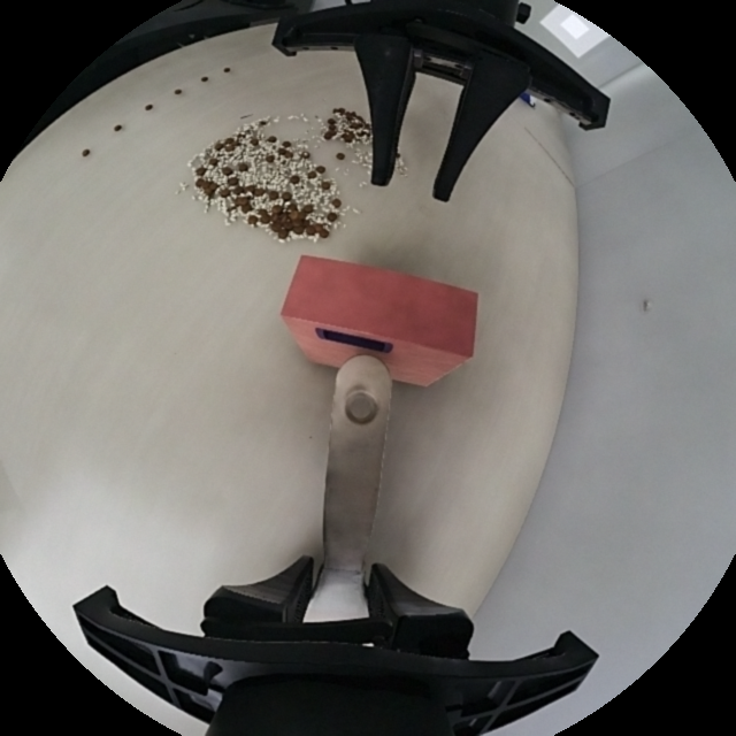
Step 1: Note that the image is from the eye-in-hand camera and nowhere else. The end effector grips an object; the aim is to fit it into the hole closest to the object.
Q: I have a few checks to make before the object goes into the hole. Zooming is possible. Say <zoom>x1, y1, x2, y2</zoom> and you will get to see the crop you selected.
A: <zoom>250, 320, 500, 570</zoom>
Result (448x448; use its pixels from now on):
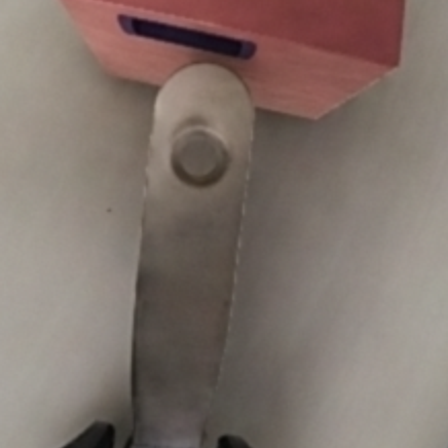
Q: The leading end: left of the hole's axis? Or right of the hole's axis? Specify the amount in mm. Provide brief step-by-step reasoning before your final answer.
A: Leading end at (209, 62), hole at (186, 37)
Gap along the axis ≈ 2.6 mm
Pushed straight in, it lands at (212, 52)
Its miss has a component of 28.3 px right
Scale that way ≈ 4.14 px/mm
Offset = 28.3 / 4.14 = 6.8 mm
Final answer: right, 6.8 mm
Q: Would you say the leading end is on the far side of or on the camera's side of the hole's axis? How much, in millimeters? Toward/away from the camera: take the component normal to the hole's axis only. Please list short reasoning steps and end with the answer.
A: Leading end at (209, 62), hole at (186, 37)
Gap along the axis ≈ 2.6 mm
Pushed straight in, it lands at (212, 52)
Its miss has a component of 9.1 px away from the camera
Scale that way ≈ 1.19 px/mm
Offset = 9.1 / 1.19 = 7.6 mm
Final answer: far side, 7.6 mm
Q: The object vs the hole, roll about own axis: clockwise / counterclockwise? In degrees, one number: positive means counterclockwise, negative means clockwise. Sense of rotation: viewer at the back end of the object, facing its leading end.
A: -1
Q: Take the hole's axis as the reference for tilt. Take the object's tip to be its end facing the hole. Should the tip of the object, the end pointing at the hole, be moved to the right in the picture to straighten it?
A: Yes
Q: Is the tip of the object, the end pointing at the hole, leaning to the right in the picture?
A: No
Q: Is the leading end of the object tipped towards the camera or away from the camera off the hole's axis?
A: towards
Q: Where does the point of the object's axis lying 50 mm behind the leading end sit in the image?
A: (187, 263)
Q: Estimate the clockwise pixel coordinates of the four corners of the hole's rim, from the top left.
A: (129, 17), (244, 42), (239, 56), (134, 34)
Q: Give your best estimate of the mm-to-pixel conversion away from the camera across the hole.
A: 1.3
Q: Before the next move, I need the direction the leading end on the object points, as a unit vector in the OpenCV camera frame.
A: [0.11, -0.99, 0.12]
